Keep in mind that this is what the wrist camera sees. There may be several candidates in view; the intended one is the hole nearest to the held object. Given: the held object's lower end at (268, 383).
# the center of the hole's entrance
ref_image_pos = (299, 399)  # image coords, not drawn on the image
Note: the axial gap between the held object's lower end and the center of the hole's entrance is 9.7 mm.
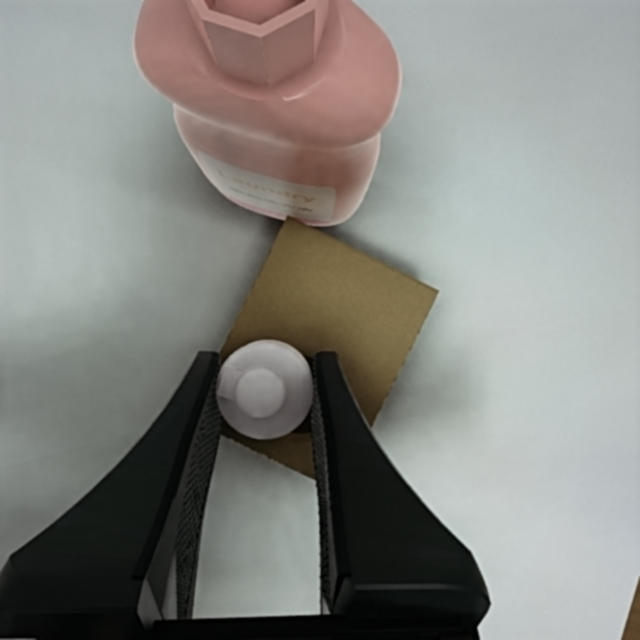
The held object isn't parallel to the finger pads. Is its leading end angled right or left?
Right
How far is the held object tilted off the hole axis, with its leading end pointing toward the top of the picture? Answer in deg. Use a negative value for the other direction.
-1
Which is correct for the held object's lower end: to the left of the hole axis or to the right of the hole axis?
Left
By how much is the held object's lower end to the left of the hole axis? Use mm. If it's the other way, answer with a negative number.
+9
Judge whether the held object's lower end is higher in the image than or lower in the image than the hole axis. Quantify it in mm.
Higher, 6 mm
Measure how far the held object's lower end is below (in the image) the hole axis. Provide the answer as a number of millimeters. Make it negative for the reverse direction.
-6
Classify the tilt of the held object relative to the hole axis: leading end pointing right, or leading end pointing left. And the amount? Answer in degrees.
0°
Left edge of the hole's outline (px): (255, 399)
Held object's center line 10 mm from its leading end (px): (265, 388)
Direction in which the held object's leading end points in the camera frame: [-0.03, 0.00, 1.00]
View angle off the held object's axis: 9°
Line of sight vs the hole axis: 10°
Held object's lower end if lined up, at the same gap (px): (299, 405)
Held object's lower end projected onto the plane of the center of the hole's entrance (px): (271, 379)
